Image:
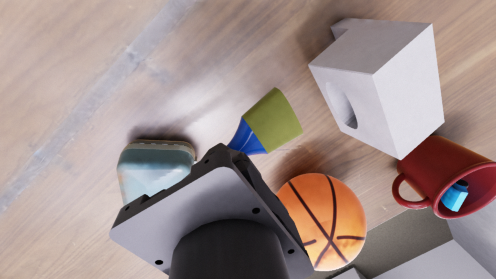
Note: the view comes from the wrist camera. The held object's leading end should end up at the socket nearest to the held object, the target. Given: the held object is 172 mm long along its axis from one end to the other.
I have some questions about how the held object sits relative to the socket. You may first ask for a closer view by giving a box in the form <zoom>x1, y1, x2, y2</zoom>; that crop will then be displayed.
<zoom>230, 0, 440, 210</zoom>
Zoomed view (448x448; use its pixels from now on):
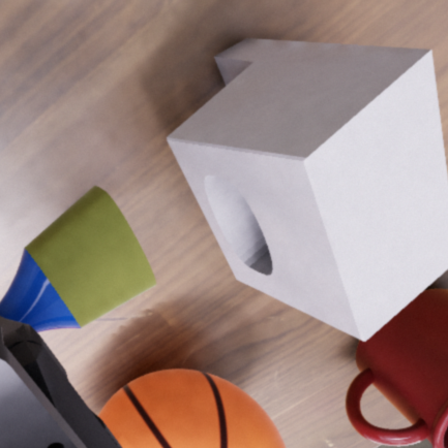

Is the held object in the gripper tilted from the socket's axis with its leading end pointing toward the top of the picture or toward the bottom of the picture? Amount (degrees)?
5 deg down

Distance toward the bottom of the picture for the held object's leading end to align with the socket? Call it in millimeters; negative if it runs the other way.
+27.9

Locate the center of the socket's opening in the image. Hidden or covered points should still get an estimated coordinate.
[238, 227]

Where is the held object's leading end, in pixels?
[126, 237]

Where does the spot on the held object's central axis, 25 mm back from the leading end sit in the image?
[79, 272]

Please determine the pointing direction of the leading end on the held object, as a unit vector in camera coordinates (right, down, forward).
[0.81, -0.59, 0.01]

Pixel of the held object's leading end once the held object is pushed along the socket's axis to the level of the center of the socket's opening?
[190, 182]

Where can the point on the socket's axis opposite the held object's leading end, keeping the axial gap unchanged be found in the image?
[172, 285]

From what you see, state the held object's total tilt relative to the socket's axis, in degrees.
5
